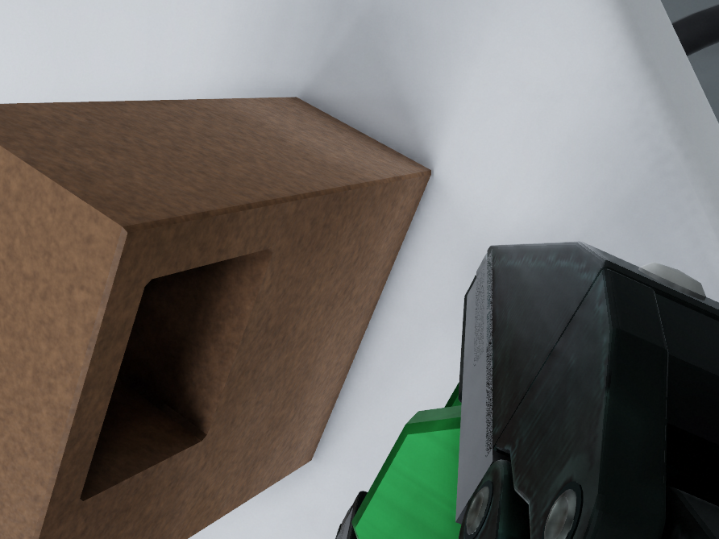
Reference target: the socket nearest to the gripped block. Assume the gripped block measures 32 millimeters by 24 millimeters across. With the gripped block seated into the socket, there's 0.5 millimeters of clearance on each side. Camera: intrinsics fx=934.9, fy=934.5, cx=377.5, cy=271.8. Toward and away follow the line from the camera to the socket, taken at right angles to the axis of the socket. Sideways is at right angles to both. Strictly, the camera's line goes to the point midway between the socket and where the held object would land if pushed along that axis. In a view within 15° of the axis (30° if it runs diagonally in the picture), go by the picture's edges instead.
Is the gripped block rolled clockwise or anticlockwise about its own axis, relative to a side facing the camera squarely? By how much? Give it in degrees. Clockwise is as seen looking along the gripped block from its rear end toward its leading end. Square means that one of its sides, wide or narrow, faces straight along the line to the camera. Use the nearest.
anticlockwise, 34 deg

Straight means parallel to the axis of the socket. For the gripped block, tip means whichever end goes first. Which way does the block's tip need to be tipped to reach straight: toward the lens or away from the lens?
Away from the lens, by 7°.

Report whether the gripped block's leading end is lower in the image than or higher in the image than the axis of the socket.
higher

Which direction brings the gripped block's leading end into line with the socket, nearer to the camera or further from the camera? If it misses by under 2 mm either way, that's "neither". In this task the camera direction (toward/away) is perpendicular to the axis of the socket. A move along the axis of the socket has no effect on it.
further

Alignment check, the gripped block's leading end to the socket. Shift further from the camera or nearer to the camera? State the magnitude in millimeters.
further, 9 mm

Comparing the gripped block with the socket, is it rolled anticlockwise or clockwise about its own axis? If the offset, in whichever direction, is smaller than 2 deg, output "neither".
anticlockwise

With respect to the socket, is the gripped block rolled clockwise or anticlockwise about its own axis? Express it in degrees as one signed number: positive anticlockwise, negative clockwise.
+4

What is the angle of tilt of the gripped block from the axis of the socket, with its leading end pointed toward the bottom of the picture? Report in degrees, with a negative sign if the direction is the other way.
-1

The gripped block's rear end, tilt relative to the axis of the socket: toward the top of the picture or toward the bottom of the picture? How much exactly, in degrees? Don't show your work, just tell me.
down, 1 deg
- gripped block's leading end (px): (421, 428)
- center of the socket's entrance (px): (180, 370)
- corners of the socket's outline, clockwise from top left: (146, 280), (274, 247), (205, 439), (78, 503)
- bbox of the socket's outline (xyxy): [78, 247, 274, 503]
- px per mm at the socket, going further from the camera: 3.6
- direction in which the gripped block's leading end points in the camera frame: [-0.81, -0.53, 0.24]
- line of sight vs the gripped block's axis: 83 deg
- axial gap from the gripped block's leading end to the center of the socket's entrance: 33 mm
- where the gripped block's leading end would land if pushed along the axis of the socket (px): (201, 281)
